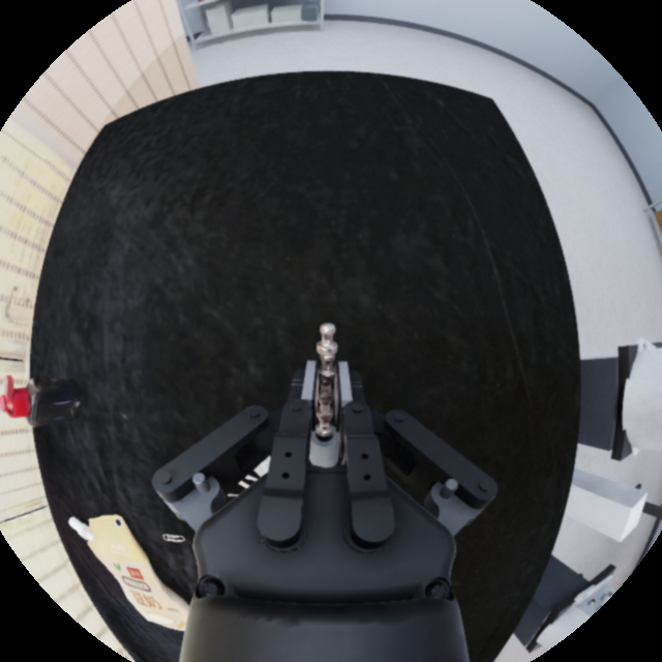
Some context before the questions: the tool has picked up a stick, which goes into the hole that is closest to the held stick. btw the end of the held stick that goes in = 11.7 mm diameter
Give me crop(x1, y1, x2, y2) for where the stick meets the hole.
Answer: crop(280, 370, 390, 480)
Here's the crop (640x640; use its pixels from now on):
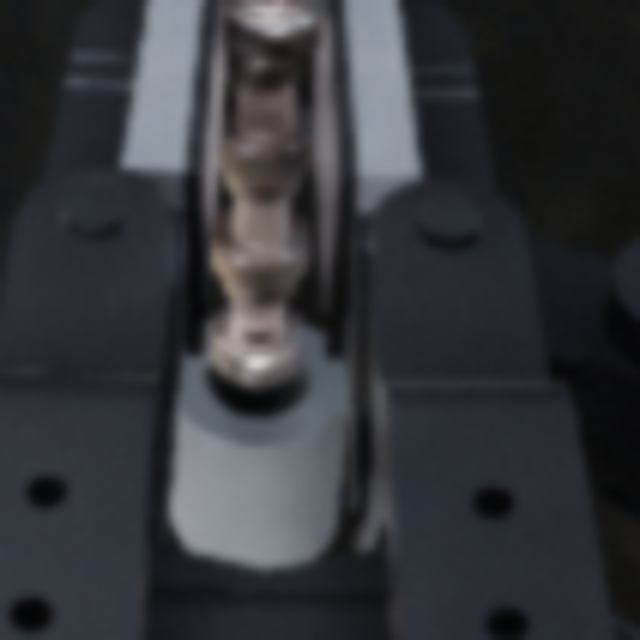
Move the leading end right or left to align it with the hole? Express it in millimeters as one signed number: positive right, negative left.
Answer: 0.3
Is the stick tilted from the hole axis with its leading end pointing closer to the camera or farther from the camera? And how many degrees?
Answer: 1 deg closer
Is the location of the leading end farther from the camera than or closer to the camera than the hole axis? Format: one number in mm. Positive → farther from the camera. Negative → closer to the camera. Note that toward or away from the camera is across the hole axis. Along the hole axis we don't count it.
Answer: 1.7
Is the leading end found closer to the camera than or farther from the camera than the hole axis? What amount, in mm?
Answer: 1.7 mm farther
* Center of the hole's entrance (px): x=258, y=377
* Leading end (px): x=256, y=357
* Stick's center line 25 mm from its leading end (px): x=261, y=204
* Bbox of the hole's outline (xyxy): [206, 339, 310, 417]
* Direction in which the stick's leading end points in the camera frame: [-0.04, 0.90, 0.43]
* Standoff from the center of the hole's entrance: 1.8 mm
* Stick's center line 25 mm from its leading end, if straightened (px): x=260, y=207
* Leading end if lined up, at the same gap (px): x=258, y=368
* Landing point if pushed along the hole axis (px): x=256, y=367
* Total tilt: 1 deg
